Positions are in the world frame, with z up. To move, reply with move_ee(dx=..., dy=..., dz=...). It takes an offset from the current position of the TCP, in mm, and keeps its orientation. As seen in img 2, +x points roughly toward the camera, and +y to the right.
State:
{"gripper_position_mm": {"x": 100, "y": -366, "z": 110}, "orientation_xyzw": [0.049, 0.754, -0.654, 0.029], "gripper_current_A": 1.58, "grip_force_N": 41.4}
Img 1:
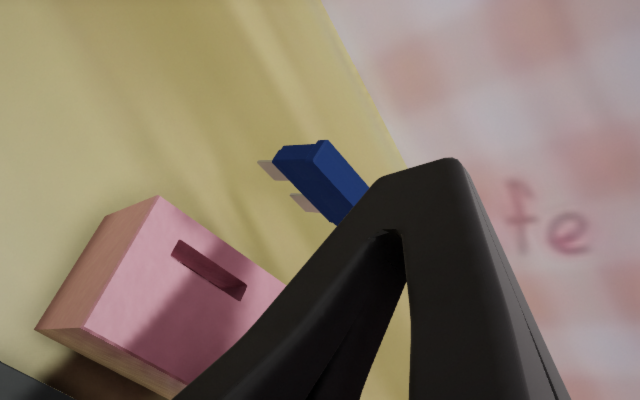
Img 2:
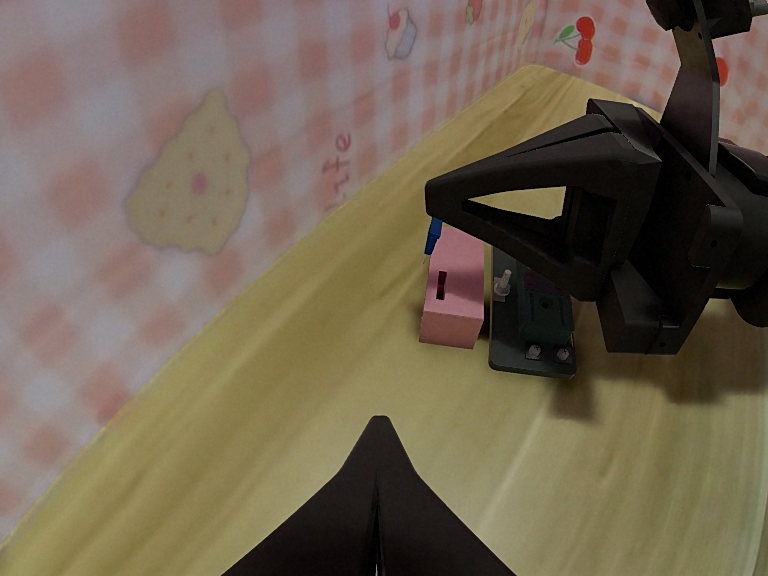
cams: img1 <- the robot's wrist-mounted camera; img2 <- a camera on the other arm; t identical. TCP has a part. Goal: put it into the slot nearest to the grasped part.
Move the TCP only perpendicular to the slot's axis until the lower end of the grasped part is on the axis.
move_ee(dx=-7, dy=10, dz=0)
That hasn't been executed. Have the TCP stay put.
move_ee(dx=0, dy=0, dz=0)
